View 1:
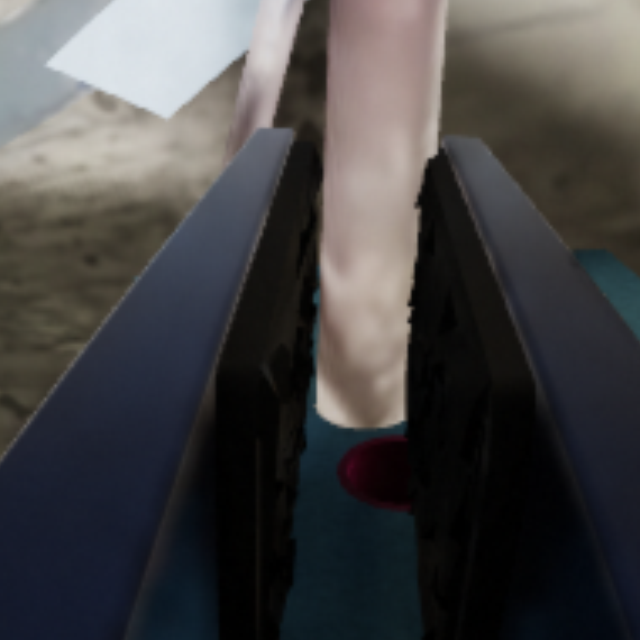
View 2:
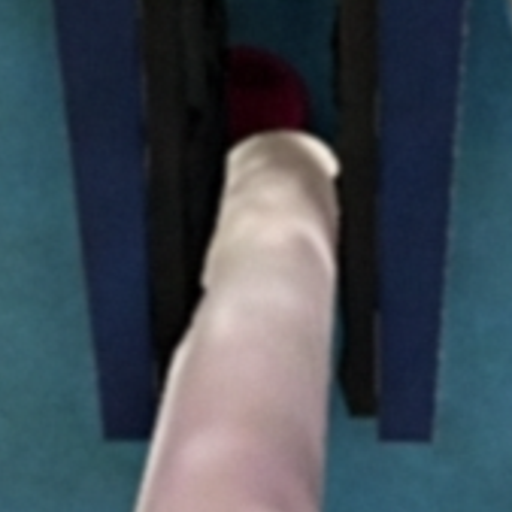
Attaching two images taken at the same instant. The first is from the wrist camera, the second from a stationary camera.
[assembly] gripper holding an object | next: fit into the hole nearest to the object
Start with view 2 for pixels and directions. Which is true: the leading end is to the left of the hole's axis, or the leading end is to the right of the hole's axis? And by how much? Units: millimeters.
5 mm right
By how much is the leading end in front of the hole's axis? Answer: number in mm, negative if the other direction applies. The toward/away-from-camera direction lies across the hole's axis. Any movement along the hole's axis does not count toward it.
-3
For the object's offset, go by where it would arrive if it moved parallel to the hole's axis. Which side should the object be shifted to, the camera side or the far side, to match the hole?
The camera side, 3 mm.
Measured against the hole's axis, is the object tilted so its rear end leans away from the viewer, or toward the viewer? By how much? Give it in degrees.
1° away
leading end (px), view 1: [365, 404]
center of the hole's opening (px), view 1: [403, 472]
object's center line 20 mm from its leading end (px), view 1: [377, 222]
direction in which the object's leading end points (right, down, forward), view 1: [-0.03, 0.92, 0.39]
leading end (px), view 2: [278, 183]
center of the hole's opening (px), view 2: [233, 115]
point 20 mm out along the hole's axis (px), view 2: [205, 222]
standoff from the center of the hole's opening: 6 mm
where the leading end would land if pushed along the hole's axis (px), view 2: [283, 154]
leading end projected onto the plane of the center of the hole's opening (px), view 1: [362, 450]
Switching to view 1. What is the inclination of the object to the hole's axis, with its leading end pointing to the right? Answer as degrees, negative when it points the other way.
0
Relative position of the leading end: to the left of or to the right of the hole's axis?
left
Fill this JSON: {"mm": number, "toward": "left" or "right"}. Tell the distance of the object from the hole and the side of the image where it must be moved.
{"mm": 4, "toward": "right"}
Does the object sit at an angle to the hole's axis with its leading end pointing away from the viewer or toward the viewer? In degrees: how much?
1° toward
